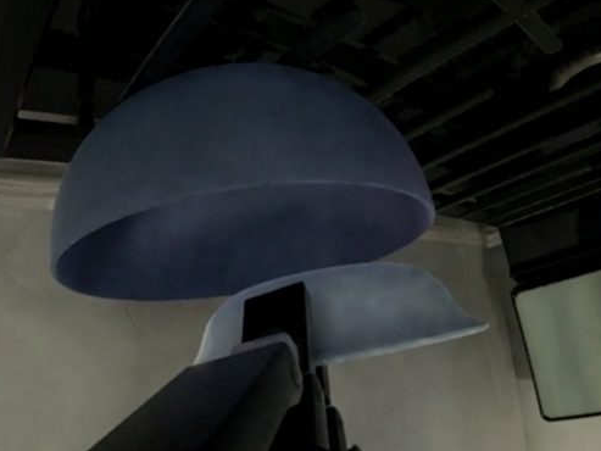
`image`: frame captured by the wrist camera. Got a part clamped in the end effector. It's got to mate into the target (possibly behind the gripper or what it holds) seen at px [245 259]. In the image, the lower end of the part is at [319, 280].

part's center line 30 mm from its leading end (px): [331, 347]
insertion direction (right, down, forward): [-0.17, -0.97, 0.18]
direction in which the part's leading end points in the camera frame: [-0.17, -0.97, 0.15]
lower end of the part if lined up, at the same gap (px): [249, 290]
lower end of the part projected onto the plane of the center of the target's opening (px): [314, 250]
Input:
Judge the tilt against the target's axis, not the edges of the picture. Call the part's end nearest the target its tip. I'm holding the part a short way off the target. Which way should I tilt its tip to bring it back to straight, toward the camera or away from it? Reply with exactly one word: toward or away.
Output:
away
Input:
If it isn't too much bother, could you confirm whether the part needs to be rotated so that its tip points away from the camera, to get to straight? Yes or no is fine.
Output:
Yes
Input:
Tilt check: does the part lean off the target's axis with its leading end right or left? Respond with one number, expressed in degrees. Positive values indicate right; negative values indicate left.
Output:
-0.4
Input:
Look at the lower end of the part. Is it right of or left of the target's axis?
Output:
right
